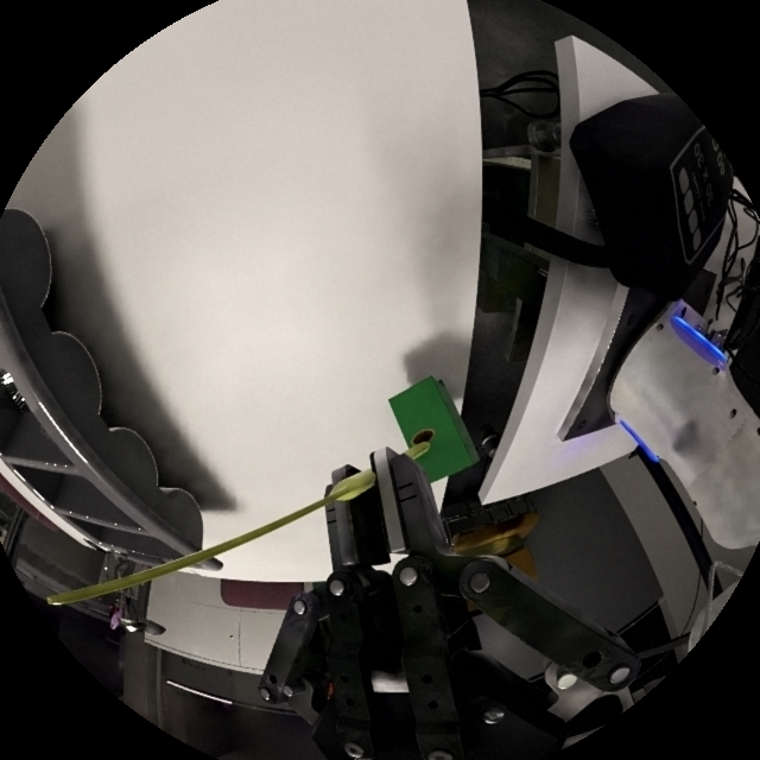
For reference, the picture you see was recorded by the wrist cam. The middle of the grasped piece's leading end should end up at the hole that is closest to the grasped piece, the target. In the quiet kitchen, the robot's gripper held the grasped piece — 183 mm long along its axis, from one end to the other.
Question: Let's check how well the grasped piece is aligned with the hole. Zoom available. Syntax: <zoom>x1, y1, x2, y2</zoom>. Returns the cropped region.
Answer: <zoom>370, 400, 490, 520</zoom>
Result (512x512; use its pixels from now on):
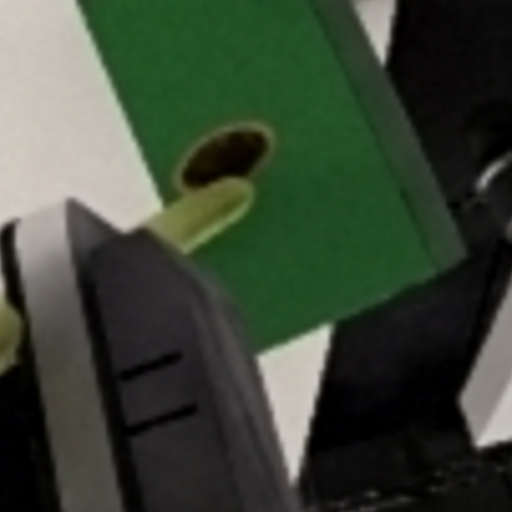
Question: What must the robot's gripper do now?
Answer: Swing the grasped piece's back end 7° up in the image and 3° away from the camera, pivoting on its leading end. Move the grasped piece 6.7 mm up in the image and 5.5 mm away from the camera. Then push it straight in.
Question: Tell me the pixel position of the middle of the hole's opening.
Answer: (223, 160)
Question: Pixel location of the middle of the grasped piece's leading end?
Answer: (222, 202)
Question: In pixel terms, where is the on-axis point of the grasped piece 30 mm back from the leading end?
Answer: (168, 234)
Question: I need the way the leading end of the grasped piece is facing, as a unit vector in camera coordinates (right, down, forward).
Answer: [0.37, 0.09, 0.92]
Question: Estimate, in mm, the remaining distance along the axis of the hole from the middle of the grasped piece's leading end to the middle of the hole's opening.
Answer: Unclear at this size: about 16 to 37 mm. A closer look would settle it.
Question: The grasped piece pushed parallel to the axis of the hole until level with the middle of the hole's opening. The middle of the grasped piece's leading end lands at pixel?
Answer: (254, 201)
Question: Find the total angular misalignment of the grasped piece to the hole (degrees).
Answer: 8°
